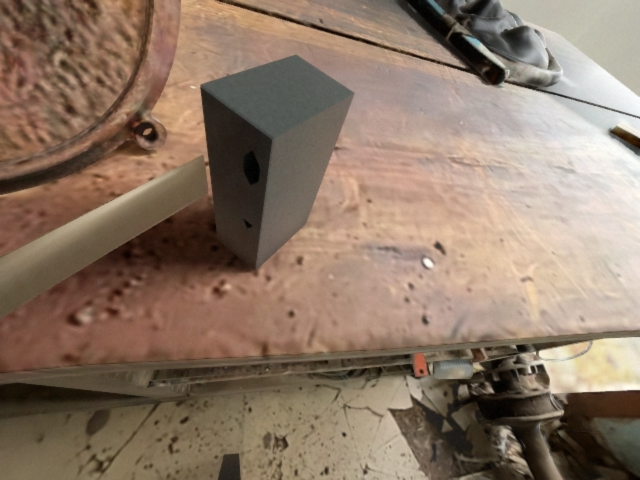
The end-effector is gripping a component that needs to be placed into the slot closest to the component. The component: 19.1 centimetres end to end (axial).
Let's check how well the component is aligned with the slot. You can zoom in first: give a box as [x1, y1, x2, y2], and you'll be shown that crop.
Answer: [20, 0, 330, 310]
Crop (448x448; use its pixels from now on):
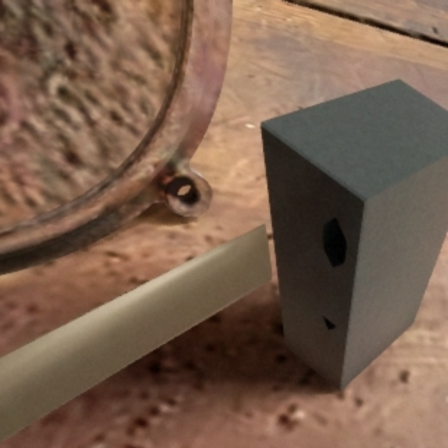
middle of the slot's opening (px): [334, 244]
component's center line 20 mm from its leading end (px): [150, 317]
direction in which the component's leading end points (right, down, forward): [0.58, -0.59, 0.57]
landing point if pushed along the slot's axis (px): [331, 218]
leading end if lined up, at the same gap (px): [275, 280]
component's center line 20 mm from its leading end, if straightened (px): [152, 318]

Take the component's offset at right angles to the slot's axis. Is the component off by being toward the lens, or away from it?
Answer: Toward the lens, 4.0 mm.
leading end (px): [268, 253]
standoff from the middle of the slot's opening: 14.8 mm

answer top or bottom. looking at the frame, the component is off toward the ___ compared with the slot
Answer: top

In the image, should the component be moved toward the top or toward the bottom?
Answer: Bottom
